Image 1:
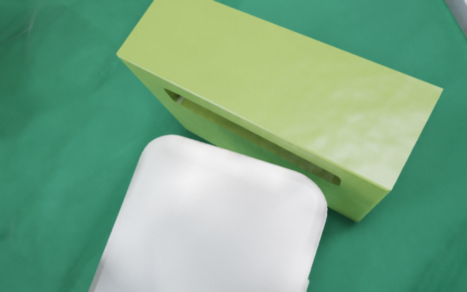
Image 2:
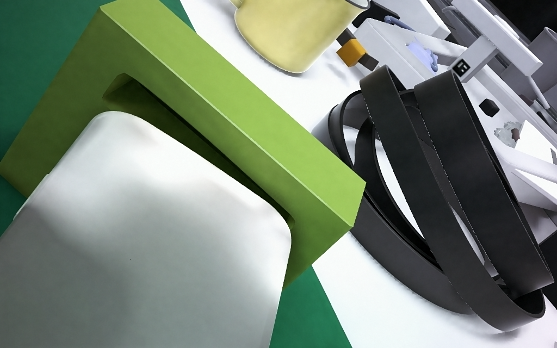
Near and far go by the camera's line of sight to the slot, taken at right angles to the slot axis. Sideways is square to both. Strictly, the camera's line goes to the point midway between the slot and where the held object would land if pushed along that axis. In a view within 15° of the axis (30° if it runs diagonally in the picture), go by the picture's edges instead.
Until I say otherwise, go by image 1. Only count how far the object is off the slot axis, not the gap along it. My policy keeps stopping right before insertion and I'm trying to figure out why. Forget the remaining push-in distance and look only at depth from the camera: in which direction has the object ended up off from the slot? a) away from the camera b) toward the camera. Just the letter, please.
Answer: b
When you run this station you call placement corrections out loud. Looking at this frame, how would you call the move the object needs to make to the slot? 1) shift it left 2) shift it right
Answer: 1
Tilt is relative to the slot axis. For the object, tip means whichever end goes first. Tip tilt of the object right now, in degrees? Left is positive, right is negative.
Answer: +12°
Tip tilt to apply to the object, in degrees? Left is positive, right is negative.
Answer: -12°
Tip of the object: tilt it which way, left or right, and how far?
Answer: 12° to the right
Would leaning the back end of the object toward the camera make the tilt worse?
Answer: No
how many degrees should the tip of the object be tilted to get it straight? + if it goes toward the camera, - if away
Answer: -2°
